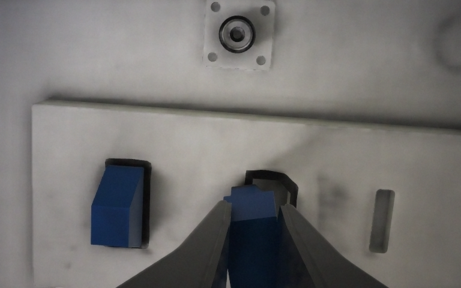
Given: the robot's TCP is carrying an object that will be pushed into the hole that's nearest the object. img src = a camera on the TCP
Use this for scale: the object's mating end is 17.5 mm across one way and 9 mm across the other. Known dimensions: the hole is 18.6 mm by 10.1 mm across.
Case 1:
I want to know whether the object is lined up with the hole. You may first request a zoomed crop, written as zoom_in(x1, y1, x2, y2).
zoom_in(200, 128, 360, 288)
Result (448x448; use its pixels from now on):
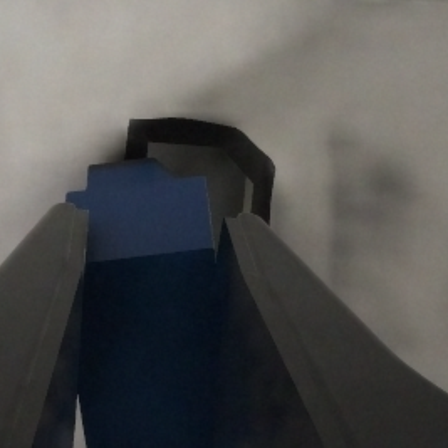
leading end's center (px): (150, 248)
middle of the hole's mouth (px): (194, 242)
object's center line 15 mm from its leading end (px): (152, 323)
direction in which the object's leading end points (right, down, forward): [0.03, -0.27, 0.96]
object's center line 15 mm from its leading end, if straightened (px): (152, 311)
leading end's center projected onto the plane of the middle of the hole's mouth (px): (150, 241)
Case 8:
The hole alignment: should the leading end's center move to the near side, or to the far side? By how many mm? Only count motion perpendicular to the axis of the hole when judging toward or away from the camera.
0 mm
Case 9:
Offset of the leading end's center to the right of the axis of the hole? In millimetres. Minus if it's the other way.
-4
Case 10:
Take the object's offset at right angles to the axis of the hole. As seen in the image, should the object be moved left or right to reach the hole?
Right
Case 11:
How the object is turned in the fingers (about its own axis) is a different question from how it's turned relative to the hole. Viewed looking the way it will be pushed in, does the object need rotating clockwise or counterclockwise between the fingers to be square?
clockwise
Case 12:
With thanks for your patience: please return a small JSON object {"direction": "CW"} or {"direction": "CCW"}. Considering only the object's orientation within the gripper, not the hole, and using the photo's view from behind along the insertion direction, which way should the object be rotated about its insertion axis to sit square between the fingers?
{"direction": "CW"}
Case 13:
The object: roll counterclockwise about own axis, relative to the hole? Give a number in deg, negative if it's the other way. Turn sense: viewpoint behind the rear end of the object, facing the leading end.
12
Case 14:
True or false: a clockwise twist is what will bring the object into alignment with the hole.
True
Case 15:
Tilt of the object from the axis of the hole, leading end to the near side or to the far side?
near side
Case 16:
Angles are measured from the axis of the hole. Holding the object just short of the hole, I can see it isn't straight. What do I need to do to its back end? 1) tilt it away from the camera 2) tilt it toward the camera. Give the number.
2
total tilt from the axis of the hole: 4 degrees
